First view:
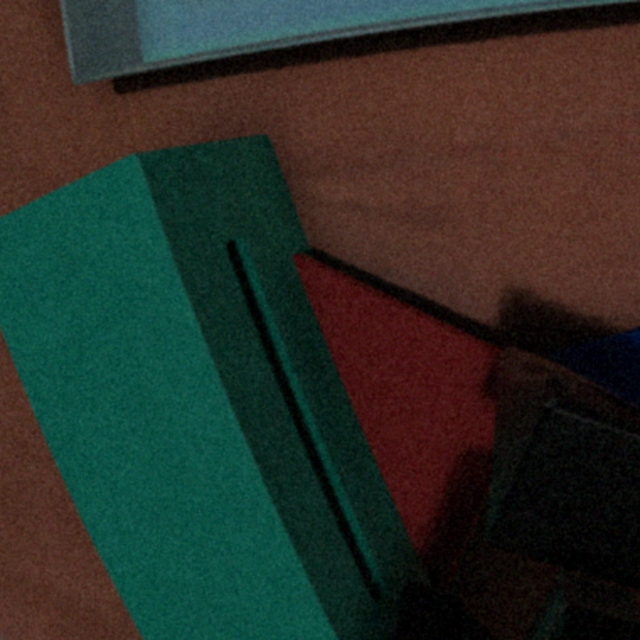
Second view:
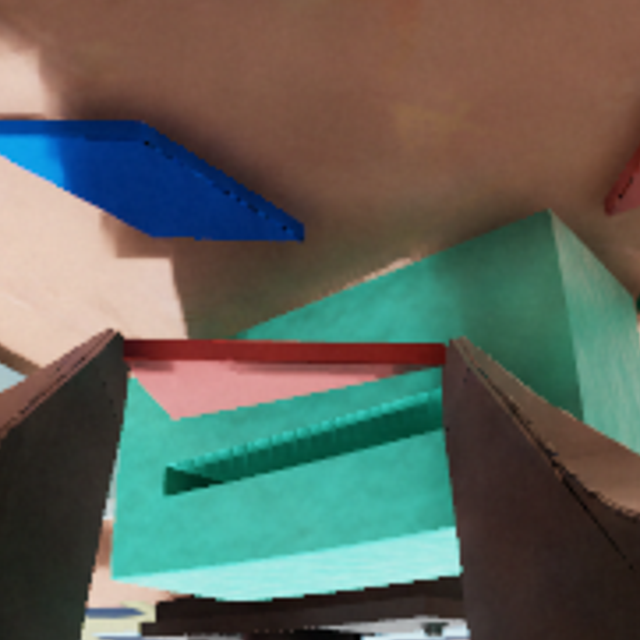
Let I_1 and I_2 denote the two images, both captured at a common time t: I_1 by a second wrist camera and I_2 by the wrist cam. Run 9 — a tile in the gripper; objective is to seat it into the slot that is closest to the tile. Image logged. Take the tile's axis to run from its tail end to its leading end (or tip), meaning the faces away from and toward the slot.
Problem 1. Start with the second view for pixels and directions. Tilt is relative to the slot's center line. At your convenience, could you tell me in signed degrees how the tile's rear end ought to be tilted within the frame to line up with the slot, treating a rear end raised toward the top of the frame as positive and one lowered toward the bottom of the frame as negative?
+7°
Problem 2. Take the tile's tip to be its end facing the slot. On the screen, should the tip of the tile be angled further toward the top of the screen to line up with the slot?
No
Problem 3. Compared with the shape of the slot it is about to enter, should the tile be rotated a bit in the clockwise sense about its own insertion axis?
No
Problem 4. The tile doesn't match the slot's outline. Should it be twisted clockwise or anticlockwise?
anticlockwise
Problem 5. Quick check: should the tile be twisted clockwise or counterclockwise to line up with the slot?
counterclockwise
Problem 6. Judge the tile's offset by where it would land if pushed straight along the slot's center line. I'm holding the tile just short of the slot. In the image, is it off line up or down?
up
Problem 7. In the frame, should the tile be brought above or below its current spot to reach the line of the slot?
Below
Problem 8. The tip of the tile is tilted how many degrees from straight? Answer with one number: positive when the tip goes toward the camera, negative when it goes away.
+2°
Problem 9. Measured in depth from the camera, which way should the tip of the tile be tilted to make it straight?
Away from the camera
